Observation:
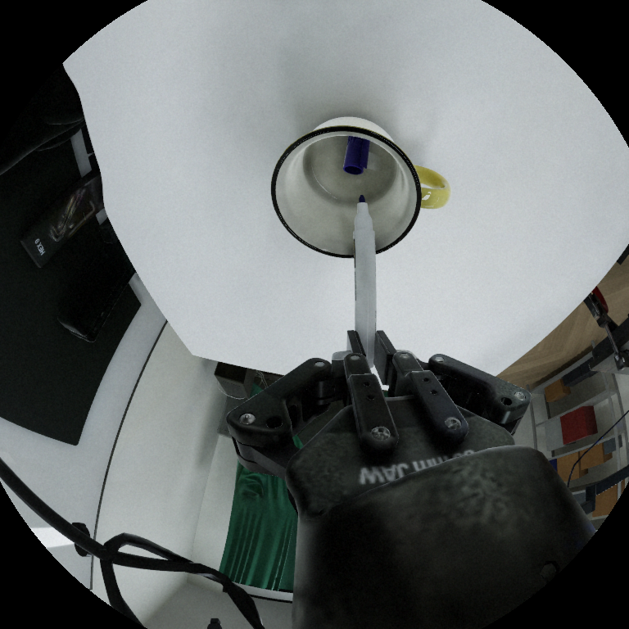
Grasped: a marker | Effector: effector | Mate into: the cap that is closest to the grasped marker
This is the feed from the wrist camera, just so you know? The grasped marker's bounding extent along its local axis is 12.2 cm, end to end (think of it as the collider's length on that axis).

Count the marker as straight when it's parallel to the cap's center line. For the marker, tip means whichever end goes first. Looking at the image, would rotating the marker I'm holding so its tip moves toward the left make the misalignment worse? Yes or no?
Yes

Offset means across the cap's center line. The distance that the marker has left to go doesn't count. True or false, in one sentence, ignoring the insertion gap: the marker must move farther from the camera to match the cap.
True, it must move farther from the camera.

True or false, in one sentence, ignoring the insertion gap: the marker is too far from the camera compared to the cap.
False, it is not too far from the camera.

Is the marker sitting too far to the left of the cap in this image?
No

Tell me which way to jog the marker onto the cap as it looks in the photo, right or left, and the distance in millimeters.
Left, 8.9 millimeters

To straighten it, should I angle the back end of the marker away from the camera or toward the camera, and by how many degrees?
Away from the camera, 3 degrees

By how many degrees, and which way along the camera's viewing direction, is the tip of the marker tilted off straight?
3° away from the camera

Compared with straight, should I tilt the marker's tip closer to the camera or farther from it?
Closer to the camera.
